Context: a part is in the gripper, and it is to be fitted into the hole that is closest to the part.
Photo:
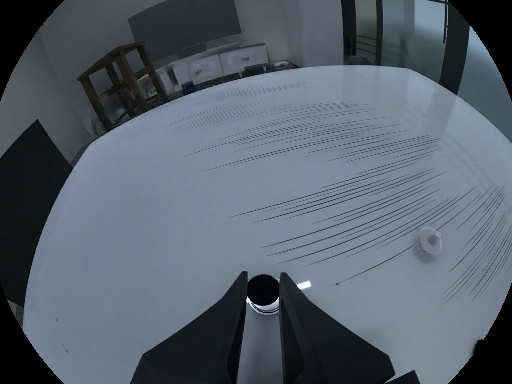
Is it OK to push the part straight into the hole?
Not yet. Swing the part's tail end 8 degrees to the left and 24 degrees toward the top of the picture, pivoting on its leading end. Then guide it straight in.

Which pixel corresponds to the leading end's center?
(263, 289)

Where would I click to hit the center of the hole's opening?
(267, 294)

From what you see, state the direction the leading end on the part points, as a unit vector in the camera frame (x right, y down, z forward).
[0.01, 0.27, 0.96]

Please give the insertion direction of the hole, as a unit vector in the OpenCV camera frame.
[0.17, 0.63, 0.76]

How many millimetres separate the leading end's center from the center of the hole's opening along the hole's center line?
Hard to tell from nearly end-on: roughly 16 to 31 mm. A look from the side would settle it.

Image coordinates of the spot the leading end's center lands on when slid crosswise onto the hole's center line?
(262, 289)

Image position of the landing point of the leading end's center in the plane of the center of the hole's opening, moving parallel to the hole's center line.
(267, 294)
